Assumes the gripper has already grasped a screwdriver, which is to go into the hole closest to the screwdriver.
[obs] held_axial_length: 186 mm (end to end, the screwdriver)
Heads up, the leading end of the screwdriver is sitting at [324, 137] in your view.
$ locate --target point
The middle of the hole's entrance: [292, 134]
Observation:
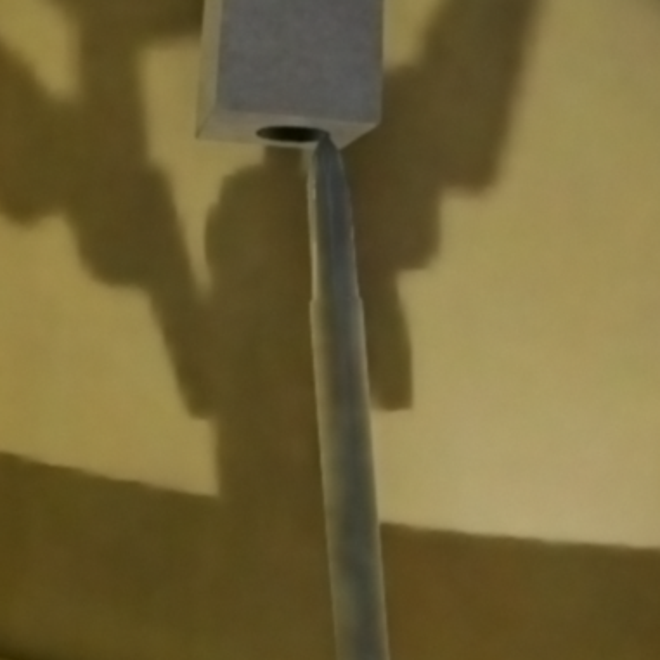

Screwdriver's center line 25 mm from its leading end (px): [337, 326]
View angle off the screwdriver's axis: 76°
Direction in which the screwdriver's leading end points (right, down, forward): [-0.07, -0.98, 0.17]
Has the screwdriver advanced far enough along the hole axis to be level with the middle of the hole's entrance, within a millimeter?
Yes
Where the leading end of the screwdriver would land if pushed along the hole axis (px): [324, 136]
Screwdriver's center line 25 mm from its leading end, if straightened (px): [319, 327]
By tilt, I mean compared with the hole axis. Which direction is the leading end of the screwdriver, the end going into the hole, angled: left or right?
left
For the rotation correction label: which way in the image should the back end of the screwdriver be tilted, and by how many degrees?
Left, 5°
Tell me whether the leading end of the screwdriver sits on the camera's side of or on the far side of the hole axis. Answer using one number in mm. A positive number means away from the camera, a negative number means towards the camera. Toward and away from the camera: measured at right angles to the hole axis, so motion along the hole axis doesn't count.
0.3
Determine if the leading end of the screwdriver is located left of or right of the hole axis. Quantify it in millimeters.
4.3 mm right
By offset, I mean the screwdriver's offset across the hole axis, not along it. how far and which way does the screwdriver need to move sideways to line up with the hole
4.3 mm left
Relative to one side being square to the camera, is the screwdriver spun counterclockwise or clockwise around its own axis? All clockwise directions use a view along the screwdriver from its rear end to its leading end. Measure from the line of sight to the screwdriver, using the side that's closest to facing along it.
Clockwise
